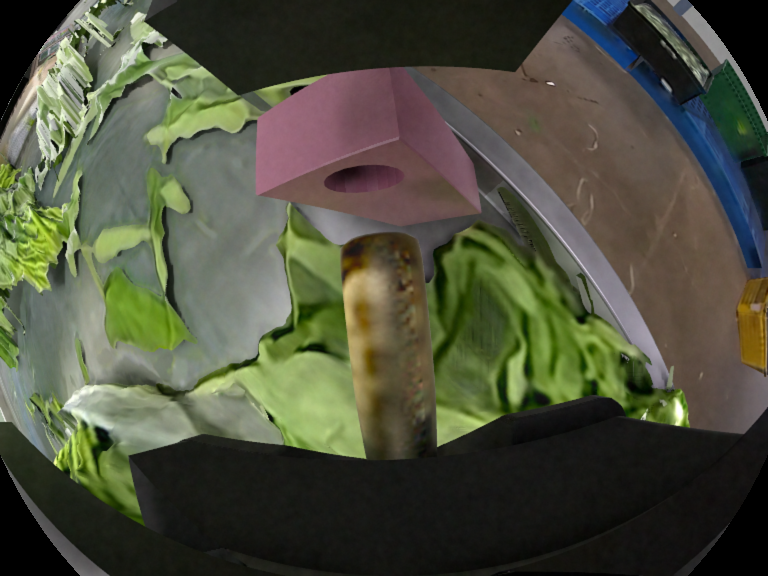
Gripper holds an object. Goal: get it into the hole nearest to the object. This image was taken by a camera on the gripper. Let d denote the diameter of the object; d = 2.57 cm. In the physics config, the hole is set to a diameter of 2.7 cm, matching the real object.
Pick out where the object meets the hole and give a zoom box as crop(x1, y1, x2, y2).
crop(150, 90, 600, 540)
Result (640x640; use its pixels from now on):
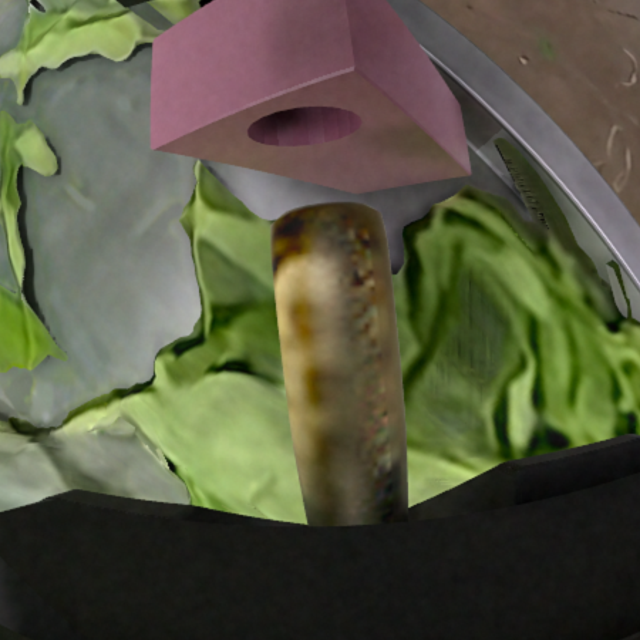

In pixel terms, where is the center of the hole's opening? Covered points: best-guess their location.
(304, 128)

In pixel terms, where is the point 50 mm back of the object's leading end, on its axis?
(349, 434)

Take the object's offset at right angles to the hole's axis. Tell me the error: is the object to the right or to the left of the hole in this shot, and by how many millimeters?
To the right, 3 millimeters

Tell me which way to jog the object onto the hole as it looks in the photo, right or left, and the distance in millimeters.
Left, 3 millimeters

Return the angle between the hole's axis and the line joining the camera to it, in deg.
70°

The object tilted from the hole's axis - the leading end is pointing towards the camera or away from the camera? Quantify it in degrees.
away, 5°

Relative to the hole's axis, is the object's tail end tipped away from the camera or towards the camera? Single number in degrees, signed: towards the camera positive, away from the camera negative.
5

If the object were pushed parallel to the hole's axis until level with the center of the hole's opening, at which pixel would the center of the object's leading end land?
(316, 124)

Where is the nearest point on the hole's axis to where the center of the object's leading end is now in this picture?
(313, 215)

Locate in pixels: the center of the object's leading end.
(325, 213)

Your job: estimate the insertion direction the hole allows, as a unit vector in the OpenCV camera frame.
[-0.10, -0.99, -0.03]
